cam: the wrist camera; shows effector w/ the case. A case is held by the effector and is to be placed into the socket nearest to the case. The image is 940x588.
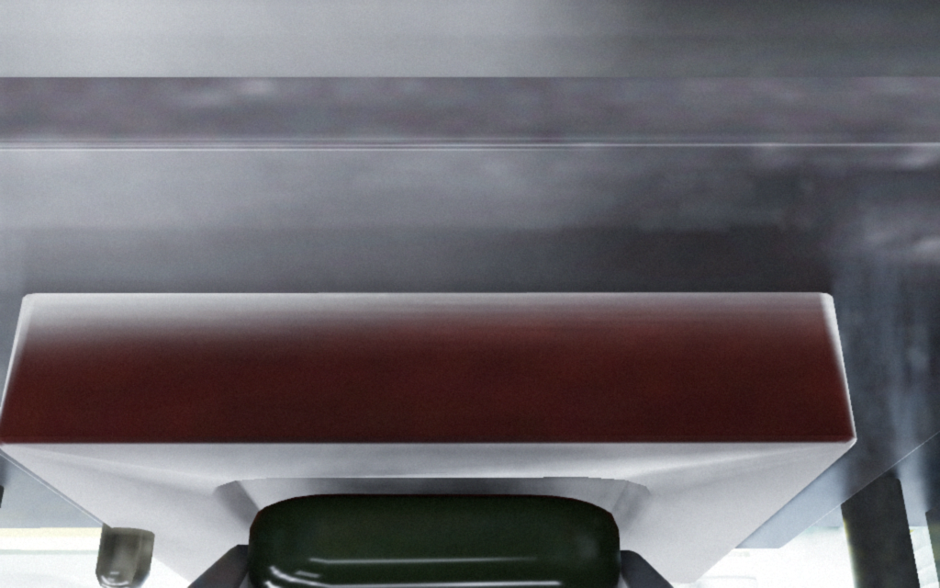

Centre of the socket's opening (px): [436, 533]
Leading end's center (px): [438, 535]
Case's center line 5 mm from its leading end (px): [437, 578]
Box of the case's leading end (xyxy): [238, 489, 626, 568]
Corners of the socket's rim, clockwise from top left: [194, 478], [664, 477], [603, 570], [279, 571]
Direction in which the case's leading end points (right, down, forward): [0.00, -0.91, 0.42]
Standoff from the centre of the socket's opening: 0.16 cm
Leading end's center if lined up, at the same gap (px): [436, 546]
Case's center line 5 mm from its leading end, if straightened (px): [438, 578]
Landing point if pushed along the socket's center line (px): [438, 521]
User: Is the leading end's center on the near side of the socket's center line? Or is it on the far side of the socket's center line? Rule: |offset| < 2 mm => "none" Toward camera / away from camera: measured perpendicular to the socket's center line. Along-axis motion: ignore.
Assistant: Near side
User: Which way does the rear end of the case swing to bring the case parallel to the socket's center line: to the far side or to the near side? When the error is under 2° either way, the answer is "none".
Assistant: none
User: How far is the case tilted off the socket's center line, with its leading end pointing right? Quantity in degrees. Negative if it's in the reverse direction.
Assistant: 0
